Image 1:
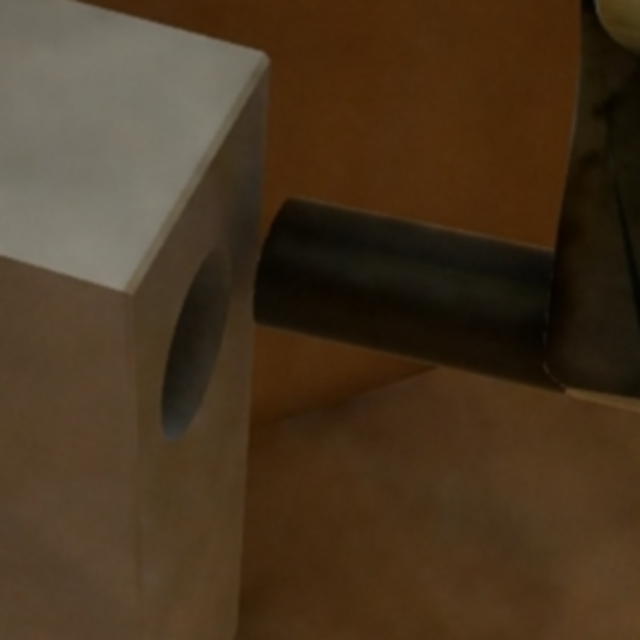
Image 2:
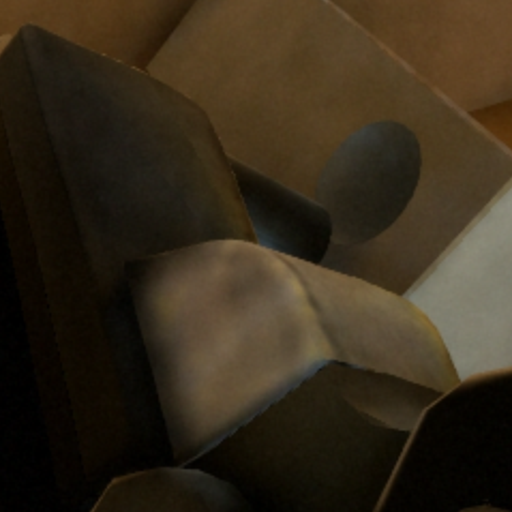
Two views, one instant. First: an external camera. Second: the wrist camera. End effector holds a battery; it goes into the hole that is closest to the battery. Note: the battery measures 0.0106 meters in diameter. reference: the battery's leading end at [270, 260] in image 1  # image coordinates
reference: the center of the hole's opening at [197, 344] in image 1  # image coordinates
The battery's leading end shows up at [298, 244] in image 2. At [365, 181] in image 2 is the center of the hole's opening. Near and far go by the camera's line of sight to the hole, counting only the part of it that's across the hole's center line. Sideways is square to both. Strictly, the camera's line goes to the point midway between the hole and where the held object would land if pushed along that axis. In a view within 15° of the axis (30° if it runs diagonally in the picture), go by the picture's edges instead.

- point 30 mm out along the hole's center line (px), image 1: [568, 455]
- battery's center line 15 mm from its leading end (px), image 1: [449, 300]
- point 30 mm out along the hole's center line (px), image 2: [168, 54]
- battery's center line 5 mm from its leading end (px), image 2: [269, 230]
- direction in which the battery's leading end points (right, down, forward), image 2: [0.71, 0.34, 0.62]
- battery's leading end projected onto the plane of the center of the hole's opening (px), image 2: [311, 252]
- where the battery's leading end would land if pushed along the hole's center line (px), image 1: [242, 252]

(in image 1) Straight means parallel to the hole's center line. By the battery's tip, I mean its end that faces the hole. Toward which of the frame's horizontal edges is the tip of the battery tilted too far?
Toward the bottom edge

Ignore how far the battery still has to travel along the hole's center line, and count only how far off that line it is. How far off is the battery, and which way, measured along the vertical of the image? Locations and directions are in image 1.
7.7 mm toward the top

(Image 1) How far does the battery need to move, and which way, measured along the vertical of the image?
7.7 mm toward the bottom

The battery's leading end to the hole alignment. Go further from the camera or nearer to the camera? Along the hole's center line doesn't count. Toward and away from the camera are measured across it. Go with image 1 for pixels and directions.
nearer

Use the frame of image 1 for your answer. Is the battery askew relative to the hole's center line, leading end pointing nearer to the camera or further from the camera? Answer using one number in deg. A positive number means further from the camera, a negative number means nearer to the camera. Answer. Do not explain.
3

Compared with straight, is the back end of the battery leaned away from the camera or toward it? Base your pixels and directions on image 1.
Toward the camera
